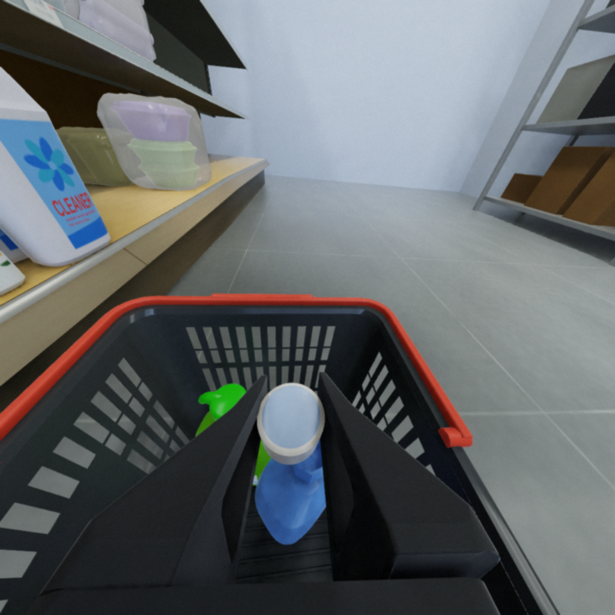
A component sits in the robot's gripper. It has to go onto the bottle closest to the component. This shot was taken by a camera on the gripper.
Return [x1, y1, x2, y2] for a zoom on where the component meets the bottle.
[220, 380, 360, 520]
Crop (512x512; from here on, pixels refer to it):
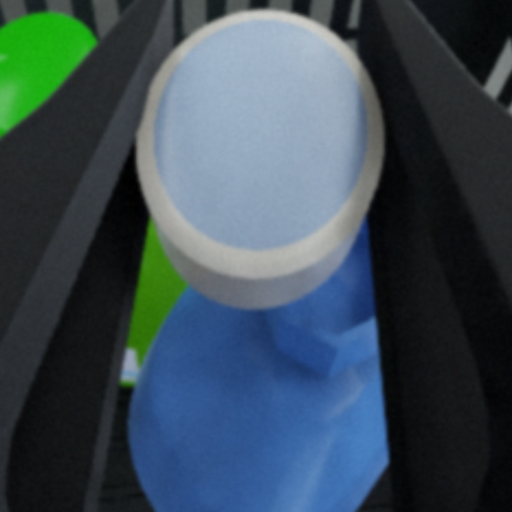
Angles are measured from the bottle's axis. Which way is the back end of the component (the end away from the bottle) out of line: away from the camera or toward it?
Toward it
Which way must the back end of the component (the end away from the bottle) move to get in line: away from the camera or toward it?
Away from the camera
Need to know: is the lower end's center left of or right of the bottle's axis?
Left
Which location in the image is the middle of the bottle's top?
(336,251)
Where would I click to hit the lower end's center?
(260,178)
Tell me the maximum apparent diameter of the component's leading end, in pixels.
243
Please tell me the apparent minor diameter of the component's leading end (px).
213
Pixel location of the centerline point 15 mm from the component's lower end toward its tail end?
(261,141)
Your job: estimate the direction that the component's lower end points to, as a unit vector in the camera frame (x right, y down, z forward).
[-0.07, 0.72, 0.69]
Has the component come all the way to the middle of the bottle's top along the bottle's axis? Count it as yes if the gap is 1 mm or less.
No
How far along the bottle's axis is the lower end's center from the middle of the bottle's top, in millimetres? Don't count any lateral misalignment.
24.9 mm
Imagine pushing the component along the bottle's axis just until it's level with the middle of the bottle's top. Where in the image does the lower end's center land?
(256,241)
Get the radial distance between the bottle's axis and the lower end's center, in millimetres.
12.8
